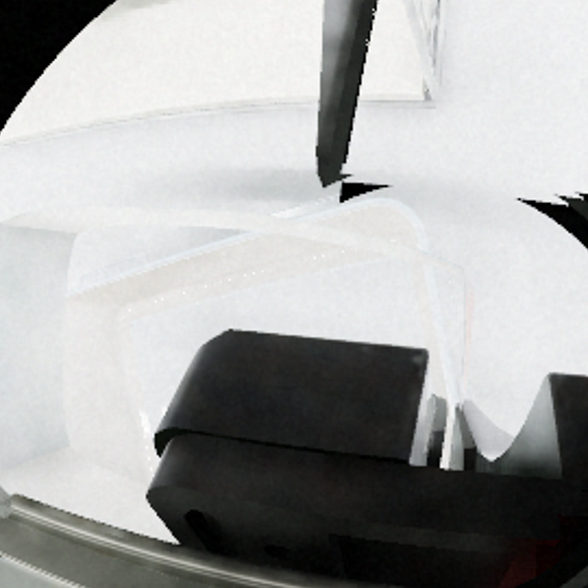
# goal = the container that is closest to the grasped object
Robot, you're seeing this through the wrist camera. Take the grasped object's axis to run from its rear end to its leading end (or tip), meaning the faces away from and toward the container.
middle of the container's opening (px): [213, 394]
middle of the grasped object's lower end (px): [225, 375]
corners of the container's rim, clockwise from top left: [43, 306], [410, 197], [469, 504], [91, 533]
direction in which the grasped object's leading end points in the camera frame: [0.13, -0.09, 0.99]
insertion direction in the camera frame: [0.13, -0.05, 0.99]
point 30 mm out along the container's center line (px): [172, 405]
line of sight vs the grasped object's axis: 29.6 degrees
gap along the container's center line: 0.006 m
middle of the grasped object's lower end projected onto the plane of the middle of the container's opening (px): [232, 374]
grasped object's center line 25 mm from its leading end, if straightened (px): [192, 383]
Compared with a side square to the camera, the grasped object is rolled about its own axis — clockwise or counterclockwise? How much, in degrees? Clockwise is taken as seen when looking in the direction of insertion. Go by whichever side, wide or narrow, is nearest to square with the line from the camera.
clockwise, 24.1 degrees
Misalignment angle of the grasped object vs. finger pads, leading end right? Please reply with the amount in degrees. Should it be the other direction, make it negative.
+4.4
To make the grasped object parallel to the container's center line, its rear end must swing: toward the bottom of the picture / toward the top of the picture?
up
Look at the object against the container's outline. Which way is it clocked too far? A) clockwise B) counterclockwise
A
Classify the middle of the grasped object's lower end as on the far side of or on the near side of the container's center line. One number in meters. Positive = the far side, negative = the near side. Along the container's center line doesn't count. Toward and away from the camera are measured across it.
-0.011
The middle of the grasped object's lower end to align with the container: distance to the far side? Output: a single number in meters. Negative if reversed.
+0.011
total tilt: 2.5 degrees
